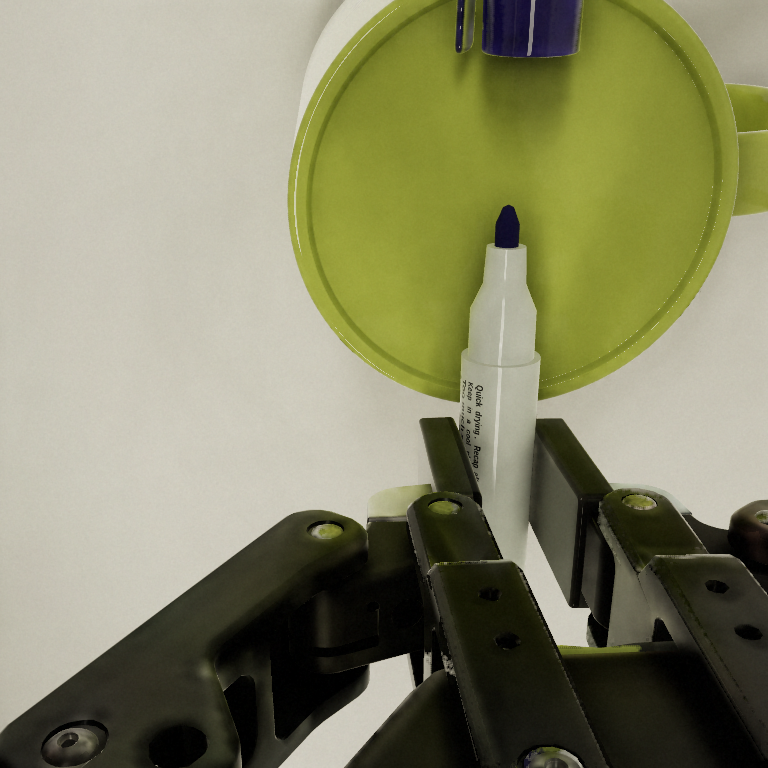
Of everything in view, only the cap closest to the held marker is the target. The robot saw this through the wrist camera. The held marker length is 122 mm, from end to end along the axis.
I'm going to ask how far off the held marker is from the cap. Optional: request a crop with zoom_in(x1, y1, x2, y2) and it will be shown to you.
zoom_in(320, 0, 740, 420)
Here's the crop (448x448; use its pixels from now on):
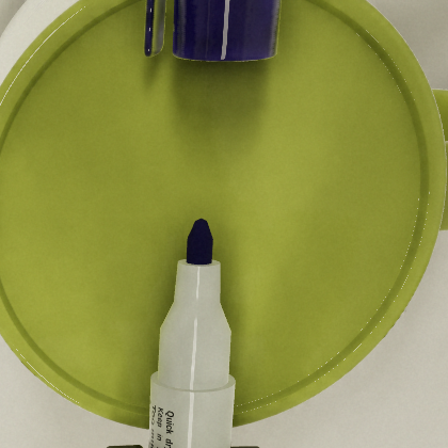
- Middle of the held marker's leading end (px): (201, 218)
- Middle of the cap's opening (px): (224, 55)
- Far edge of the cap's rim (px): (224, 50)
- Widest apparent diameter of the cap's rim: 88 px
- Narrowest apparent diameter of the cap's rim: 11 px
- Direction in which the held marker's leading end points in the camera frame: [0.00, -0.94, -0.34]
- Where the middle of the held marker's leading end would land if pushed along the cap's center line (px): (210, 52)
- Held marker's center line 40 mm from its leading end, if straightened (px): (189, 425)

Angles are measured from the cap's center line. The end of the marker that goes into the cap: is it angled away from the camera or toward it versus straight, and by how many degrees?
Away from the camera, 8°

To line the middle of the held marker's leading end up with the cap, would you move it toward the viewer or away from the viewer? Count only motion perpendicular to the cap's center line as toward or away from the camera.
Toward

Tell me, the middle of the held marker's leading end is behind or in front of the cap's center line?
Behind

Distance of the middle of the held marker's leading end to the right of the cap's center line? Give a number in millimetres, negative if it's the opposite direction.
-2.1

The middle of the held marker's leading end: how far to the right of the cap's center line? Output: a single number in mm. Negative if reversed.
-2.1
